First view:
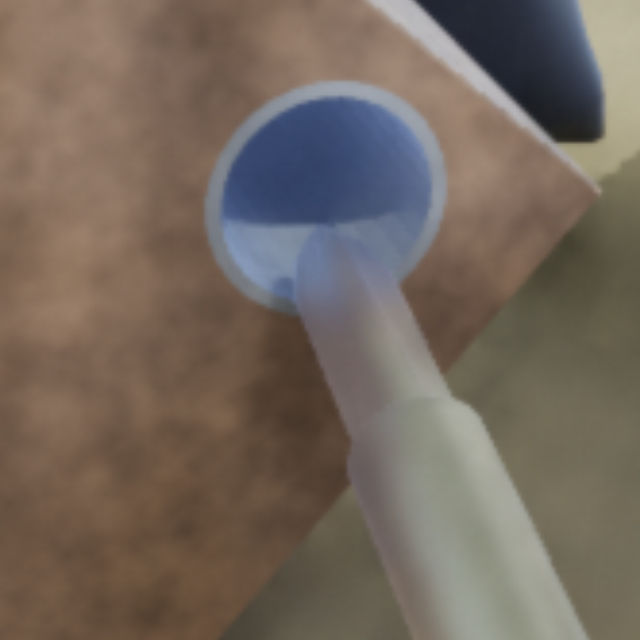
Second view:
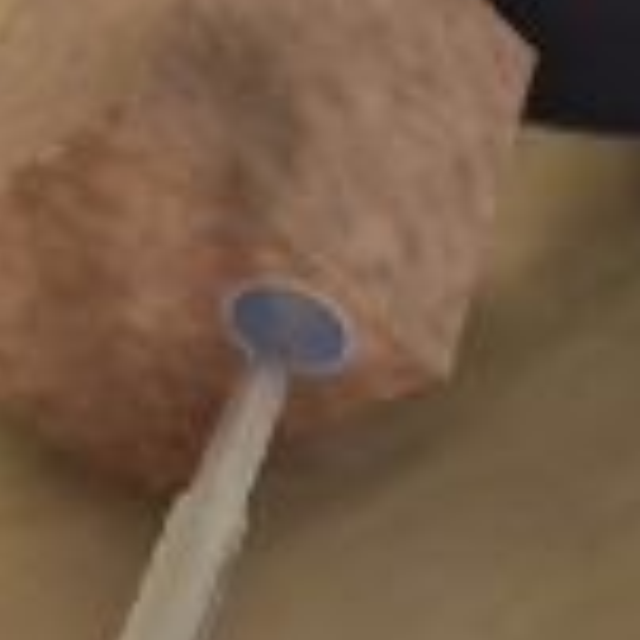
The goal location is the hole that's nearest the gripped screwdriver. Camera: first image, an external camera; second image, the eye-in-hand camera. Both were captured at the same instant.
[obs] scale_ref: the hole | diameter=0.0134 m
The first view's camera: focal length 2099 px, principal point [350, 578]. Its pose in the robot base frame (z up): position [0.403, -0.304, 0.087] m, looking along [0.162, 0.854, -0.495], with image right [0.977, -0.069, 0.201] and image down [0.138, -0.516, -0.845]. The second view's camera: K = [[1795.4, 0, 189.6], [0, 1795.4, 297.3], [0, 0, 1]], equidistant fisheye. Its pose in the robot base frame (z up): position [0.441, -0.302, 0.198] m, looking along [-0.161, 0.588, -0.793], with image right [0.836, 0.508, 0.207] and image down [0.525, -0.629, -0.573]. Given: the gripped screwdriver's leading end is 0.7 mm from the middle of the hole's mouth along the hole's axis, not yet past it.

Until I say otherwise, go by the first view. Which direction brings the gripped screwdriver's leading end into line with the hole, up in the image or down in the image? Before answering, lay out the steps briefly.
Leading end at [319, 232], hole at [327, 202]
Gap along the axis ≈ 0.7 mm
Pushed straight in, it lands at [316, 227]
Its miss has a component of 23.9 px down in the image
Scale that way ≈ 15.15 px/mm
Offset = 23.9 / 15.15 = 1.6 mm
So: up
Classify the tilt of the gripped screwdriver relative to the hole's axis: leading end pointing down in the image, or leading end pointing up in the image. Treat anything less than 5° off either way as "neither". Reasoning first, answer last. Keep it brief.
Leading end at [319, 232]
30 mm back along its center line: [461, 551]
If it were straight, that would be at [486, 475]
The difference has a component of 76.6 px down in the image
At about 16.85 px/mm, that's 76.6 / 16.85 = 4.5 mm
Its back end leans asin(4.5 / 30) = 9° that way, so its leading end points up in the image
So: up
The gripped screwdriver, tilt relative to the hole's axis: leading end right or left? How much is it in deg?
right, 2°
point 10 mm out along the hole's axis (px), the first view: [376, 270]
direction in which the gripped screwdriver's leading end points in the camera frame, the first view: [-0.25, -0.66, 0.71]
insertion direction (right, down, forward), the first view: [-0.29, -0.53, 0.79]
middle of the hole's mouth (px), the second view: [287, 327]
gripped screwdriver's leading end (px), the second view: [278, 339]
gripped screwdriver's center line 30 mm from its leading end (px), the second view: [186, 579]
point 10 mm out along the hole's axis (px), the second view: [261, 397]
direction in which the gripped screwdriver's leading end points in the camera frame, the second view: [0.34, -0.81, 0.48]
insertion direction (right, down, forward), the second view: [0.30, -0.73, 0.61]
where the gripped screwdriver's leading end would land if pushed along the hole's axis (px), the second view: [279, 334]
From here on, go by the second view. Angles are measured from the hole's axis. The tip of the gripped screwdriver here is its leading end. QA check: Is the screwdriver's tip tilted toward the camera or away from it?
The tip is tilted 9° toward the camera.
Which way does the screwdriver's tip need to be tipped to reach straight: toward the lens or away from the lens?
Away from the lens, by 9°.
